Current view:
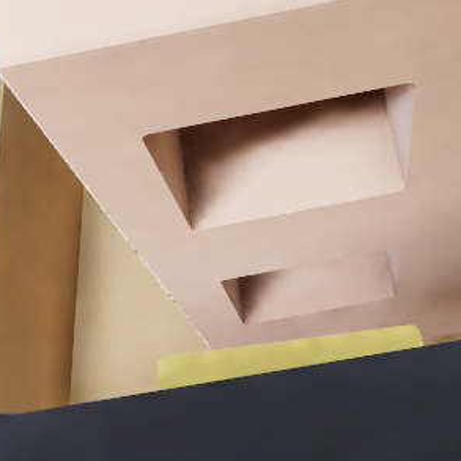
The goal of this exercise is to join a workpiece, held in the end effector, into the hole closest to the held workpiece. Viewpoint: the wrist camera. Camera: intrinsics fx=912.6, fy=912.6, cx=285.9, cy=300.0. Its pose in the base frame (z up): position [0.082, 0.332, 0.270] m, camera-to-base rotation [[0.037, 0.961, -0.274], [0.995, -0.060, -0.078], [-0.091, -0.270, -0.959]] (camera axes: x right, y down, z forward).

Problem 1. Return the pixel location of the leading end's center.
(287, 377)
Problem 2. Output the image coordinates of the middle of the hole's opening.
(289, 166)
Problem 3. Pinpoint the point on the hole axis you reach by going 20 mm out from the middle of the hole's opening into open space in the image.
(315, 307)
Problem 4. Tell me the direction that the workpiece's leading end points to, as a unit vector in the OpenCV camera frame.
[-0.14, -0.92, 0.37]
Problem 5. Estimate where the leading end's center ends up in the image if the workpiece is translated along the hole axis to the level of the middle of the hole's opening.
(251, 172)
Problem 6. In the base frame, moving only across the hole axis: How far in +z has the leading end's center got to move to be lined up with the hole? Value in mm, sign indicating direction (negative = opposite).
-0.3
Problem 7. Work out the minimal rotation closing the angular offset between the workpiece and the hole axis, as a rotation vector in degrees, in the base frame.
[-1, 5, 1]
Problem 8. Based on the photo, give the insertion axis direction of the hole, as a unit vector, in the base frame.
[-0.99, -0.13, 0.00]
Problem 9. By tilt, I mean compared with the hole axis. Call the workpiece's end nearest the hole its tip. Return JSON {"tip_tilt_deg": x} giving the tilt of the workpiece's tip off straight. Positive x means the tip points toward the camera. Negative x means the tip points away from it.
{"tip_tilt_deg": -5}
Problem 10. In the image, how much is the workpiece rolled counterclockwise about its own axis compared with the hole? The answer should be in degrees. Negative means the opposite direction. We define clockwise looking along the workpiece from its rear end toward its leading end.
-7
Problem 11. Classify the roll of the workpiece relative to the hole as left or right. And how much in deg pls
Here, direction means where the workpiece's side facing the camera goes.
right, 7 deg
